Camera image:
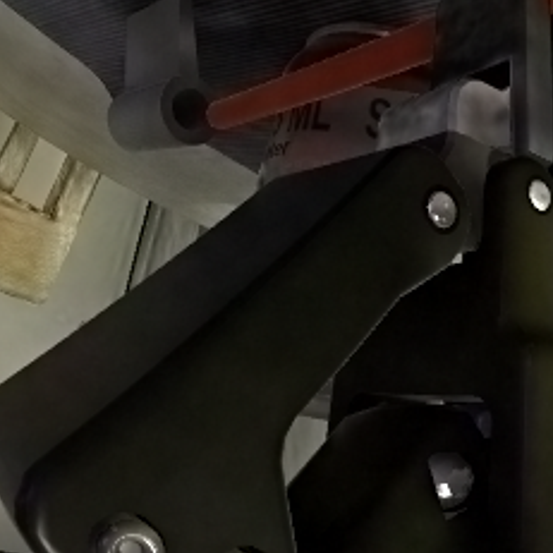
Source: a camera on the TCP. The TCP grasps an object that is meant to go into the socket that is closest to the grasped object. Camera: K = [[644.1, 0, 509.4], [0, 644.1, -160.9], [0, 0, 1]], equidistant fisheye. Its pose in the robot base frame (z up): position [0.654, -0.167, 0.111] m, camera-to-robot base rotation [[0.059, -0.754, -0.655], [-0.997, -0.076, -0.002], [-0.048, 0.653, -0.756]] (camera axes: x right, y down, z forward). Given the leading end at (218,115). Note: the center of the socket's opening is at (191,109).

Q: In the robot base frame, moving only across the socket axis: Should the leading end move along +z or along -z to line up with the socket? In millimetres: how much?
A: -z, 4 mm

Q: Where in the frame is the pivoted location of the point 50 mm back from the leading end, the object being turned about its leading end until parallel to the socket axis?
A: (324,90)

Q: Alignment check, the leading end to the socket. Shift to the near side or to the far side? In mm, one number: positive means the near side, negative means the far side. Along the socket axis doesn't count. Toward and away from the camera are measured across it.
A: -1

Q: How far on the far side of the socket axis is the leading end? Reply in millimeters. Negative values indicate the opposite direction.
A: -1

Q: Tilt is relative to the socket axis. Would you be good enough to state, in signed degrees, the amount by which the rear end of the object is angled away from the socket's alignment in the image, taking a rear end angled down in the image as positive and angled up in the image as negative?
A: -3°

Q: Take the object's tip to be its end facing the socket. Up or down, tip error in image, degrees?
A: Down 3°

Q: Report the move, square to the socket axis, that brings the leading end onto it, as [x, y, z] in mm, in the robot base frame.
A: [1.3, 1.0, -3.5]

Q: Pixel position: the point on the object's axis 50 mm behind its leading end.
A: (314,82)

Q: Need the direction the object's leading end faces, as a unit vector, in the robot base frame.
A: [-0.67, 0.74, 0.01]

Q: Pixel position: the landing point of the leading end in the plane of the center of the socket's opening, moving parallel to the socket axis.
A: (192,121)

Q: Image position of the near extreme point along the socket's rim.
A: (173,113)

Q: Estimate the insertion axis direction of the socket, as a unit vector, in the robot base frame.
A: [-0.62, 0.79, 0.00]

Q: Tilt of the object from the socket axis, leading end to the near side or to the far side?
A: far side

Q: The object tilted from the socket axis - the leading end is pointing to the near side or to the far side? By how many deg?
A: far side, 3°
